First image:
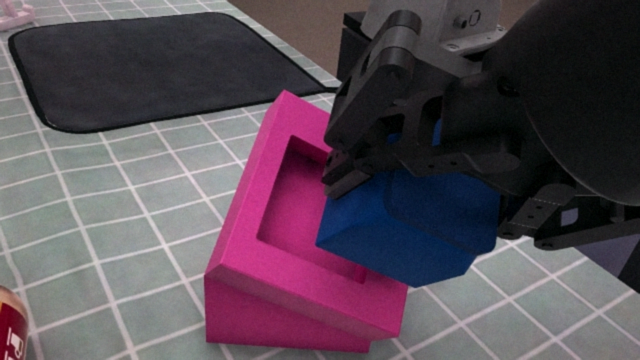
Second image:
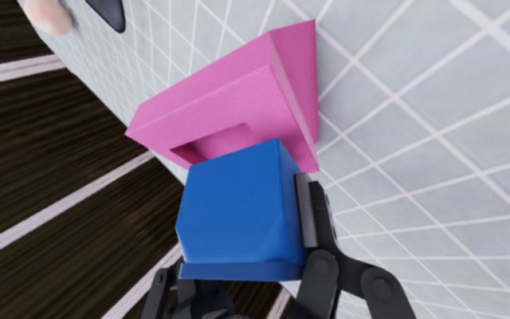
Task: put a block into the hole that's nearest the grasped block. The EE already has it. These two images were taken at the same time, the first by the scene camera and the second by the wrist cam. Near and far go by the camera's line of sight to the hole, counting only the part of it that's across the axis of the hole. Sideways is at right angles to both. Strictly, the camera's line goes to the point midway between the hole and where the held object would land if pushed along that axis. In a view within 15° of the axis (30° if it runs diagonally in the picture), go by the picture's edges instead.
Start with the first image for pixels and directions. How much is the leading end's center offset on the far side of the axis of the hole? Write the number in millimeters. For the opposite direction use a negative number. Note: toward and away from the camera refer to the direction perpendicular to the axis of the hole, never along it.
14.4
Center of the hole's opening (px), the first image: (326, 208)
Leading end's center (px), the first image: (378, 214)
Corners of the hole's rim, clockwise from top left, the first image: (291, 133), (387, 182), (364, 285), (255, 238)
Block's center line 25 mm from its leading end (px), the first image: (405, 200)
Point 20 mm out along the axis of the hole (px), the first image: (344, 197)
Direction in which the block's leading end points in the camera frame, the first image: [-0.45, 0.33, 0.83]
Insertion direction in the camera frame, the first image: [-0.44, 0.33, 0.84]
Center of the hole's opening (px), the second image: (230, 160)
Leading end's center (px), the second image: (254, 175)
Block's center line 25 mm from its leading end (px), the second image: (253, 210)
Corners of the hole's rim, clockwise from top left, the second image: (168, 149), (244, 121), (283, 169), (221, 182)
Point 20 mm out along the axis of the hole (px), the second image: (228, 183)
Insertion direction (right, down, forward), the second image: [0.01, -0.85, 0.53]
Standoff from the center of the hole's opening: 18.5 mm
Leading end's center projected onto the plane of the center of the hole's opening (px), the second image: (254, 153)
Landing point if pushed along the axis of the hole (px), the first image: (360, 223)
